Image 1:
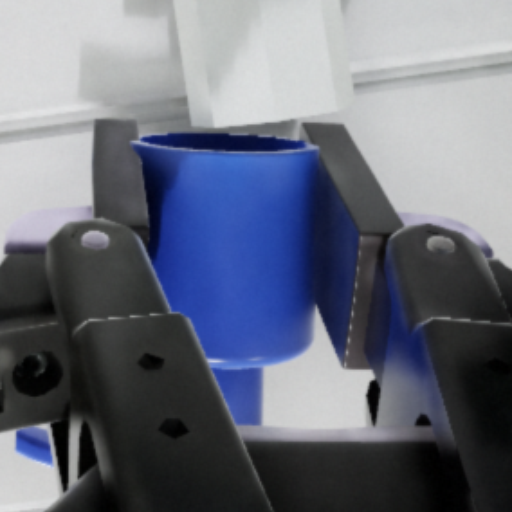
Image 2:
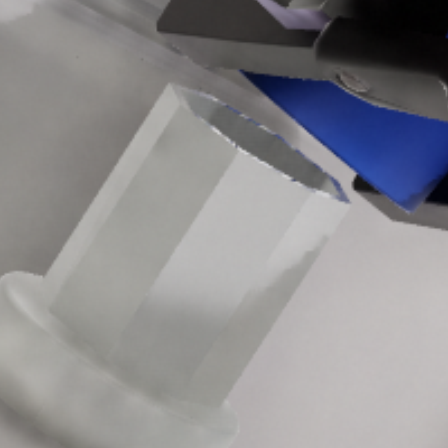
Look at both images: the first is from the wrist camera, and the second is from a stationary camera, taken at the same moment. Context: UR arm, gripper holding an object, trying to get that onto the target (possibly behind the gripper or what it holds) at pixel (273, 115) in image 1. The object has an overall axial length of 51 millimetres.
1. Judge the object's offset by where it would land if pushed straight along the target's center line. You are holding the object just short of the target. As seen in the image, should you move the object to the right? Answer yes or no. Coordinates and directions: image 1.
Yes

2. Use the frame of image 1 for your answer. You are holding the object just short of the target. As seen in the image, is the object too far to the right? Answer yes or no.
No

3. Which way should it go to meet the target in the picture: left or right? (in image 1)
Right

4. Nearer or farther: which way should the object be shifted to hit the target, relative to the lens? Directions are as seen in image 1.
Nearer

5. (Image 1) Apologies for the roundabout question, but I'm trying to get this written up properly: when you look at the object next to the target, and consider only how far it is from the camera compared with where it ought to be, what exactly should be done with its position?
Move it closer to the camera

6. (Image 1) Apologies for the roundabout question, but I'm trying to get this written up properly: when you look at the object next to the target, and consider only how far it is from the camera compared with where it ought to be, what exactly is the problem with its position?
It's too far from the camera

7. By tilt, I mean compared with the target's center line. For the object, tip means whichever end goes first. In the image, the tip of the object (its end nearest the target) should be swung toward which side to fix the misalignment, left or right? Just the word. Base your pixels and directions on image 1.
left

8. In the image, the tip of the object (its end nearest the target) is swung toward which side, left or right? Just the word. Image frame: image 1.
right

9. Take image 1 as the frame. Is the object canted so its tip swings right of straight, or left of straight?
Right
